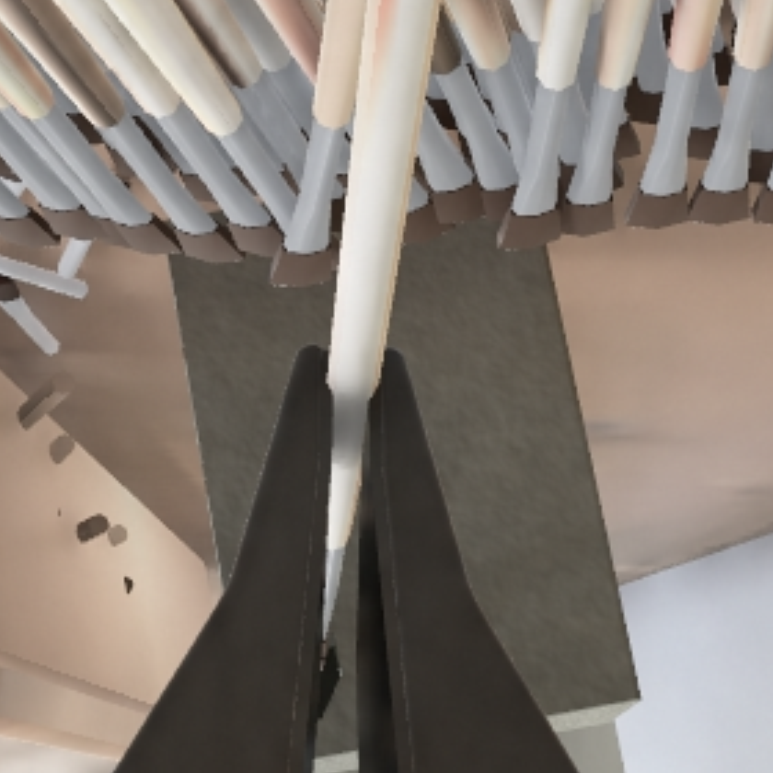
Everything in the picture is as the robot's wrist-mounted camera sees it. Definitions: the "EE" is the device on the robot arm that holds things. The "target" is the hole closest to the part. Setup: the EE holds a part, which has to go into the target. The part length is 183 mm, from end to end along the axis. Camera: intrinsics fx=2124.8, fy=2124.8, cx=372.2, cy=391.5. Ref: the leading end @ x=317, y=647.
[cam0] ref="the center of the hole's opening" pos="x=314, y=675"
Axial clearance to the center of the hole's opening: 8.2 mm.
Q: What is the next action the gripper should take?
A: Swing the part's back end 3° to the left and 9° toward the bottom of the picture, pivoting on its leading end. Shift the part 2.5 mm toward the bottom of the picture. Then slide it straight in.

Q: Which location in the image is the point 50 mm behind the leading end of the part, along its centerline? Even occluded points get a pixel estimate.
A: x=336, y=503

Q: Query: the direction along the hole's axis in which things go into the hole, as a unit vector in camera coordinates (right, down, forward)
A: [-0.01, 0.23, 0.97]

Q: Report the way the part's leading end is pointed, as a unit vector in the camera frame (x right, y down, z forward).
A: [-0.06, 0.39, 0.92]

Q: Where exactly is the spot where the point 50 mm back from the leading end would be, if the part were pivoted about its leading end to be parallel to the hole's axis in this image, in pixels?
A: x=309, y=586

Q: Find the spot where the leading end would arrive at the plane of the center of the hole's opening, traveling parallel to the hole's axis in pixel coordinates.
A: x=318, y=655
